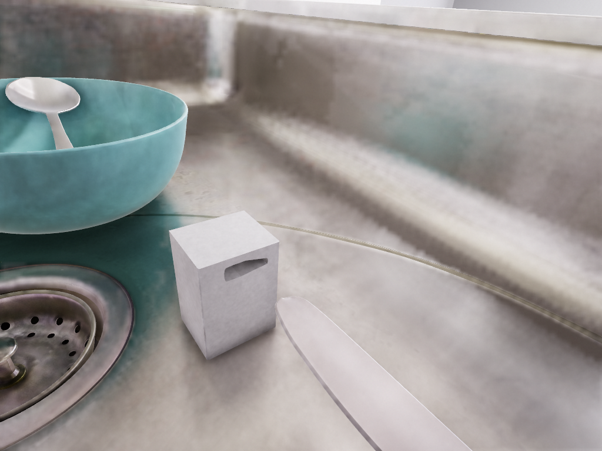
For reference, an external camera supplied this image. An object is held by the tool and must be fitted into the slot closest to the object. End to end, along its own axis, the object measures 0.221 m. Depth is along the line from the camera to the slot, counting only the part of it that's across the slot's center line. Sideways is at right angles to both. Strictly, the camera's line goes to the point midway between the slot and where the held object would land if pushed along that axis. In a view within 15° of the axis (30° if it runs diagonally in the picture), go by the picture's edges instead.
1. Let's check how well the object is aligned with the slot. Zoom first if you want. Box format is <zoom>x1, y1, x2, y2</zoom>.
<zoom>190, 190, 420, 420</zoom>
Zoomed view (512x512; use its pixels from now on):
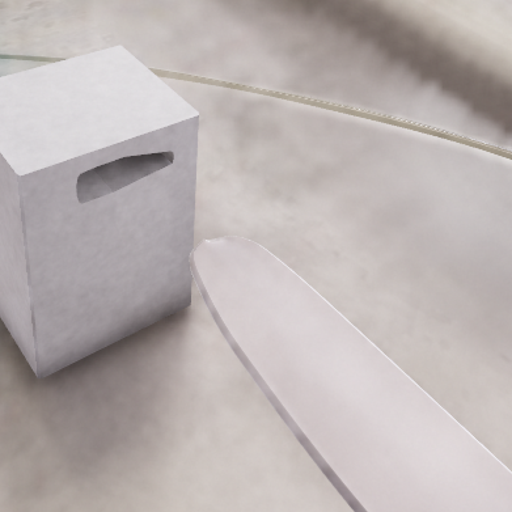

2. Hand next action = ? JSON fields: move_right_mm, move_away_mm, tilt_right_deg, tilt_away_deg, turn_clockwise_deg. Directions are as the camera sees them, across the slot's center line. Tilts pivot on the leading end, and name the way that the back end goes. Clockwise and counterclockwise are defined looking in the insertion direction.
{"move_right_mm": -1.6, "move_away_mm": 1.8, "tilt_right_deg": -1, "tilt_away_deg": 0, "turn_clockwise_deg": 0}

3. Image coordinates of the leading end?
(204, 240)

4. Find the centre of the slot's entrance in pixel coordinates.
(126, 171)

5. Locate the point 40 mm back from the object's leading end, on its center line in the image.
(387, 421)

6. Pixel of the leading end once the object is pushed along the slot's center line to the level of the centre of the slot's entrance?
(128, 160)

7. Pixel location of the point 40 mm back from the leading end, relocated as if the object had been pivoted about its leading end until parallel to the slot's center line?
(382, 427)
